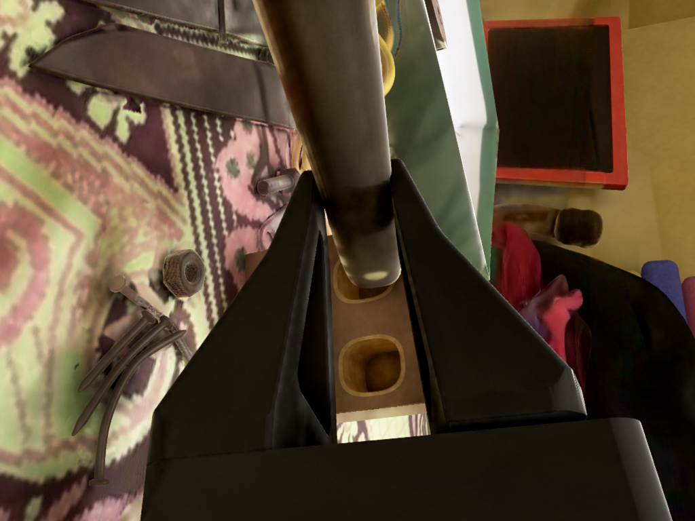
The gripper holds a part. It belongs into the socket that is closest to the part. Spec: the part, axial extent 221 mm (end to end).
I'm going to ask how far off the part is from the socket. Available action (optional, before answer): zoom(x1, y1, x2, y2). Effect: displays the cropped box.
zoom(200, 90, 460, 350)
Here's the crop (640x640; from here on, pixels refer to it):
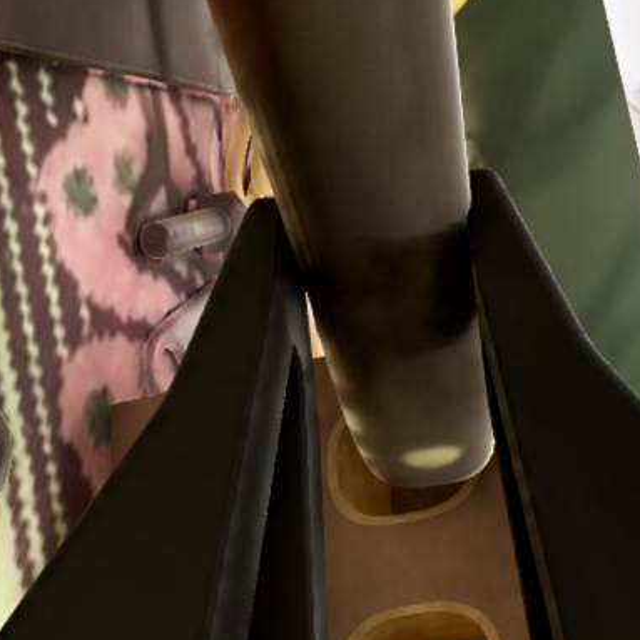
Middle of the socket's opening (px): (402, 454)
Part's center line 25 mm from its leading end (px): (412, 367)
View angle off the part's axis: 20°
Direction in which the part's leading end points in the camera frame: [0.12, 0.35, 0.93]
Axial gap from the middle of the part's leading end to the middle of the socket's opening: 2.9 mm
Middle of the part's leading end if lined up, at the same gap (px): (395, 448)
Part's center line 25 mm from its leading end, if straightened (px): (360, 374)
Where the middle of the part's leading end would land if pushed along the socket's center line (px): (434, 442)
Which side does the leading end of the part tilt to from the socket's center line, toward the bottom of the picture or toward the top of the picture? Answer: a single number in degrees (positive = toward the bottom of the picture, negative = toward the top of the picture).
0
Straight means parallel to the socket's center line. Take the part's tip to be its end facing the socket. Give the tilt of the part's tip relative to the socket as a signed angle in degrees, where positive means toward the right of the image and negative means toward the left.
-15°
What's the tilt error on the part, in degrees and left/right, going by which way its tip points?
15° left
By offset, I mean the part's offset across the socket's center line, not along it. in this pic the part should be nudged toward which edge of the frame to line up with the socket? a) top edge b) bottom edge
b
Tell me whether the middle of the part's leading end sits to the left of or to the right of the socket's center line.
Right
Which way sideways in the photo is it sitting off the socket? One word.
right
